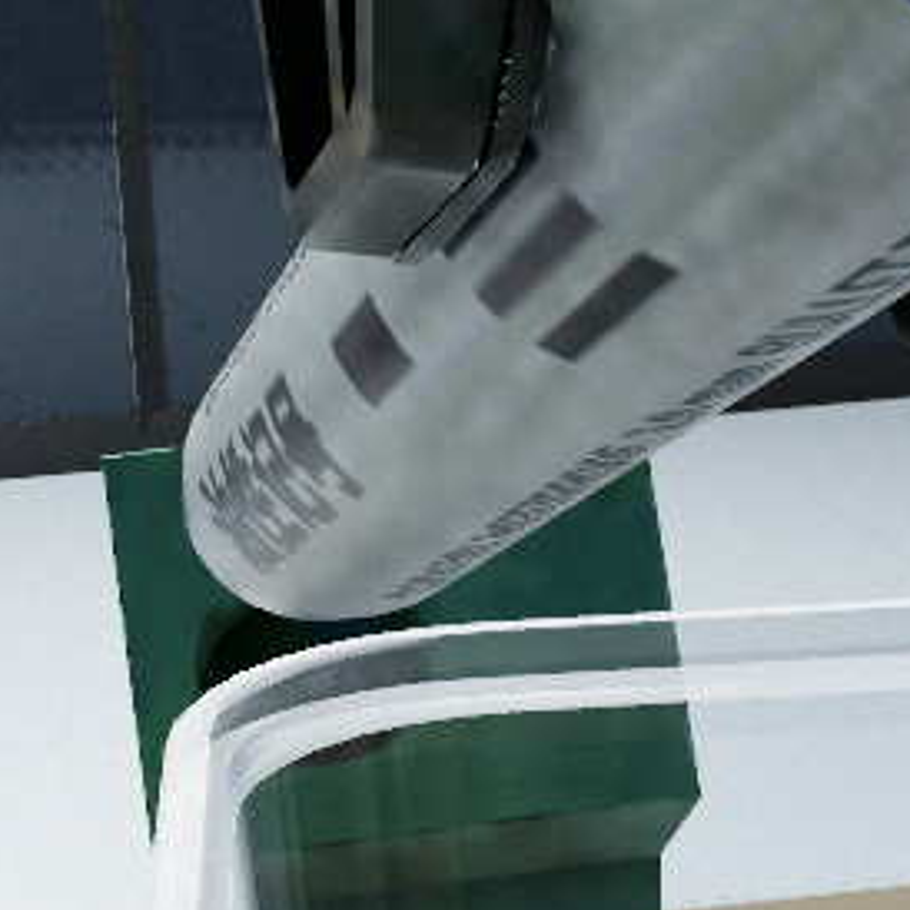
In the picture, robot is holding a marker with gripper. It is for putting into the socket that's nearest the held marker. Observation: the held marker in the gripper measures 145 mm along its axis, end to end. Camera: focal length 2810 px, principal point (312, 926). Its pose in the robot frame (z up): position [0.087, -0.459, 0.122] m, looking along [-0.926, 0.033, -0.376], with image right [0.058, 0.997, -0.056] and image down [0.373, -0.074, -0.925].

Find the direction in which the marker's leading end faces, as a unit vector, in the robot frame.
[-0.91, -0.15, -0.39]
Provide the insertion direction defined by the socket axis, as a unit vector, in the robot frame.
[-0.87, 0.03, -0.50]
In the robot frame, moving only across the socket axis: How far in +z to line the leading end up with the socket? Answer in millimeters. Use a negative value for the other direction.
2.7
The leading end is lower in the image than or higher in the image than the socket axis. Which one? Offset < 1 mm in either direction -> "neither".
lower
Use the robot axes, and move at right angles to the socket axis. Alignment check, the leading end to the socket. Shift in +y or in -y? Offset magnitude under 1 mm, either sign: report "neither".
neither
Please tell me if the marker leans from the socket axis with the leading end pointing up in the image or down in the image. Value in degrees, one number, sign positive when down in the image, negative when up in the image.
-6
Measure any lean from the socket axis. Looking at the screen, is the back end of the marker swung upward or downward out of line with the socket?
downward
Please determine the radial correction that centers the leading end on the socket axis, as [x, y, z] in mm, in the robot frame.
[-1.6, -0.5, 2.7]
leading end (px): (315, 500)
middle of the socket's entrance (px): (313, 661)
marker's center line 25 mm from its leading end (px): (411, 407)
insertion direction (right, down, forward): [0.01, 0.13, 0.99]
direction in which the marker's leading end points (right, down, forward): [-0.18, 0.03, 0.98]
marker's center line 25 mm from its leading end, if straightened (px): (310, 351)
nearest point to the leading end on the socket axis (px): (303, 446)
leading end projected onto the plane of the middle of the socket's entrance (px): (322, 702)
